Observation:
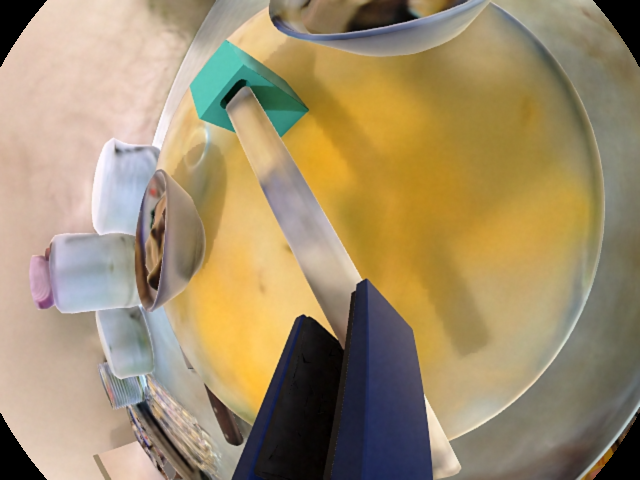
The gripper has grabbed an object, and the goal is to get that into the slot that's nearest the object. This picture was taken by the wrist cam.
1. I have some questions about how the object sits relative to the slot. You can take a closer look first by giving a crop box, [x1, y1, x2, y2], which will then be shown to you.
[170, 70, 300, 200]
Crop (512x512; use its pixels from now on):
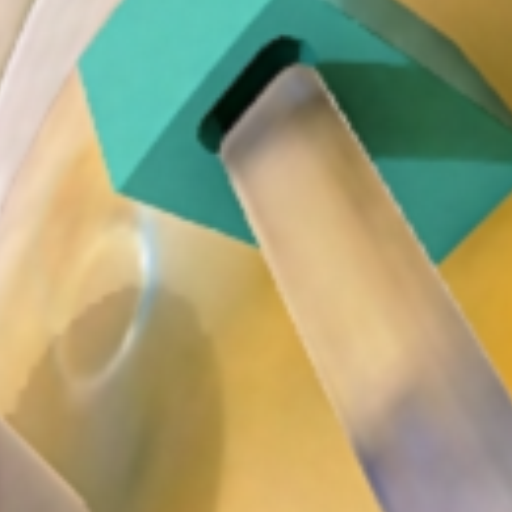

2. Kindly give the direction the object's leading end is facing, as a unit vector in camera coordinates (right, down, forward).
[-0.46, -0.84, 0.28]

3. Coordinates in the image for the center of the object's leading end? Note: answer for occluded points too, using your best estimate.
[269, 116]

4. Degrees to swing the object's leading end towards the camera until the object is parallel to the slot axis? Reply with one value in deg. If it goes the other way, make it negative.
0

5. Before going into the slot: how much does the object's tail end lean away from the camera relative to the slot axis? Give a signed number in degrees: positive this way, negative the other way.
0

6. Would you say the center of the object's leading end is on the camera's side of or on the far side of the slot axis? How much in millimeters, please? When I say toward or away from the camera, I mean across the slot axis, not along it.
2.6 mm to the far side

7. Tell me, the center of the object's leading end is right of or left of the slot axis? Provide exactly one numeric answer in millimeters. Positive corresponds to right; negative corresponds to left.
+0.3

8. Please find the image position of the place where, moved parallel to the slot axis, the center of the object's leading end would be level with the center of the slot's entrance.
[265, 109]

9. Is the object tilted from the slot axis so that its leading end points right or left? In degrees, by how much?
0°
